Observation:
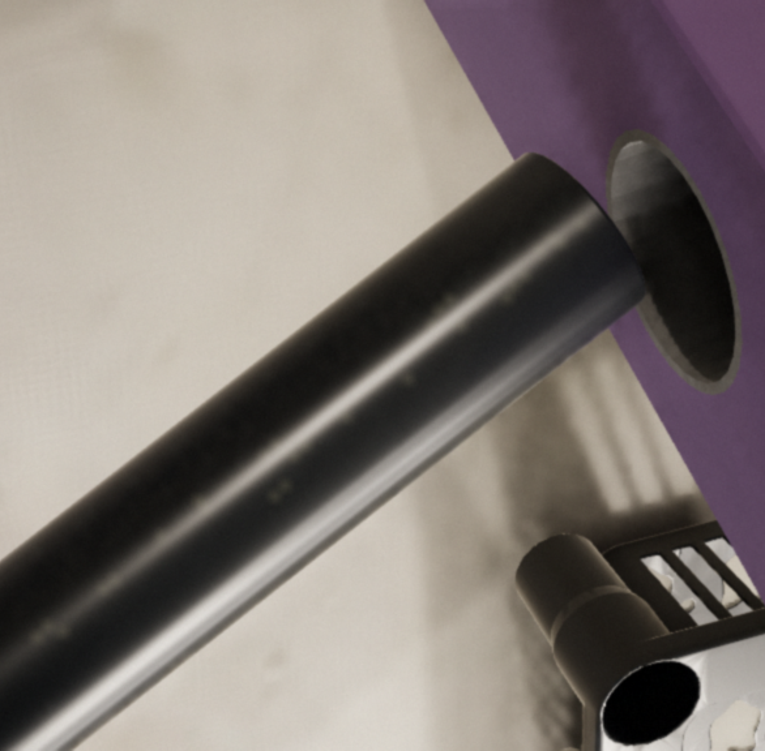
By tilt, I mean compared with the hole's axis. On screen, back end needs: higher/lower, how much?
Higher, 19°
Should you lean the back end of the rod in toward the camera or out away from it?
toward
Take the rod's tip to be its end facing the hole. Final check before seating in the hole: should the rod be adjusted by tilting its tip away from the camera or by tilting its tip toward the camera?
It should be adjusted by tilting its tip 3° away from the camera.
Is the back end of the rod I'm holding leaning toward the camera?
No.
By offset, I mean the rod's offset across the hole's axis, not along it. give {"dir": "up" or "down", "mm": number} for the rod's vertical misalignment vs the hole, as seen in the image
{"dir": "up", "mm": 5.8}
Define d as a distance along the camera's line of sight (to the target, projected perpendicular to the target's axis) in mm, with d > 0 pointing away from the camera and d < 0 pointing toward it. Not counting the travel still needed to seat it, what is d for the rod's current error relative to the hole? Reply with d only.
0.8
